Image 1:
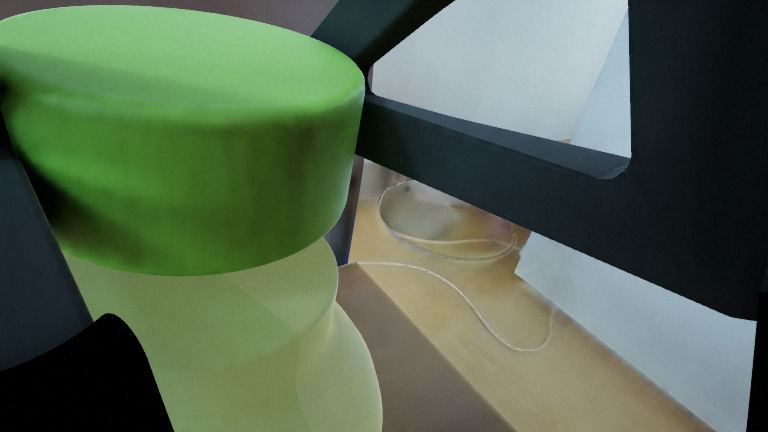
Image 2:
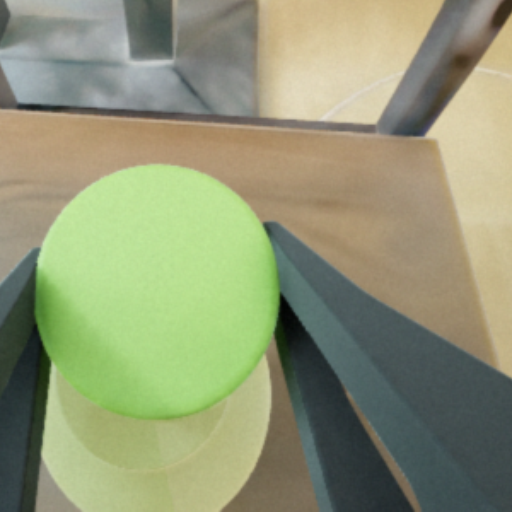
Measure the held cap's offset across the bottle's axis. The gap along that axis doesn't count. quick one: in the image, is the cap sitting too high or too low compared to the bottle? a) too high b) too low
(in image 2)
a
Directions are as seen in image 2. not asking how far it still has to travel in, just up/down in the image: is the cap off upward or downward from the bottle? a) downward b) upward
b
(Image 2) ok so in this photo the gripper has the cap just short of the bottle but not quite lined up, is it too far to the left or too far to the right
too far to the right
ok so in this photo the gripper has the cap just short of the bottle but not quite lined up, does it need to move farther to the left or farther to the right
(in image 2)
farther to the left
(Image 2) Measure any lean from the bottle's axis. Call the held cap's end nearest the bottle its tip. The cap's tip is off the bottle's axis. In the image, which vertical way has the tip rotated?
Up
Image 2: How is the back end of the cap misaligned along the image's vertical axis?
Tilted down
